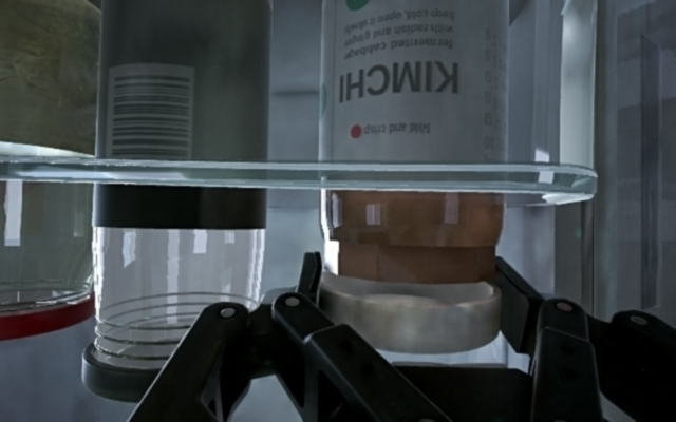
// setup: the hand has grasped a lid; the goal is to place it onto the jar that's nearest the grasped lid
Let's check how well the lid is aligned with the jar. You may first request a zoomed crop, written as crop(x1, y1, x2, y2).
crop(290, 112, 600, 422)
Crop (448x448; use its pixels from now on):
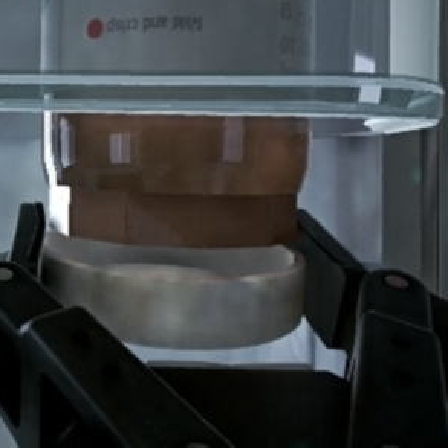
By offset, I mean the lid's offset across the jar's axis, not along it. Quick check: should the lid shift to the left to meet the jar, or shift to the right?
It should shift to the right.
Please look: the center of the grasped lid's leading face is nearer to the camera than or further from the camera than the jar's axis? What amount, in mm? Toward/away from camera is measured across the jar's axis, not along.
Unclear from this view: probably between 9.0 mm nearer and 6.0 mm further. I'd look again from closer, or from another side.
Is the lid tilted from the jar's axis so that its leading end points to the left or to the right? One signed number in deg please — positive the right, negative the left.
1
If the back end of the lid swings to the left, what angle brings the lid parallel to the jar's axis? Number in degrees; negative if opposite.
-1
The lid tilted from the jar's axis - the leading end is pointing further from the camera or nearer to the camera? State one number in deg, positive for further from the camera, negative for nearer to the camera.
-3
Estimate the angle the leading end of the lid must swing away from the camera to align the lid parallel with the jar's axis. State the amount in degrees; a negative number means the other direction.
3
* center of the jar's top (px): (167, 229)
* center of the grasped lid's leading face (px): (164, 243)
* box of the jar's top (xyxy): [51, 216, 293, 248]
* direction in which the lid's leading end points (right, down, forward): [0.03, -1.00, -0.03]
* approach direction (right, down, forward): [0.02, -1.00, 0.03]
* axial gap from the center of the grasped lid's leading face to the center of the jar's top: 4.2 mm
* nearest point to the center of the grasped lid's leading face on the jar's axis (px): (167, 244)
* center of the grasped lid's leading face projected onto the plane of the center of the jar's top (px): (164, 228)
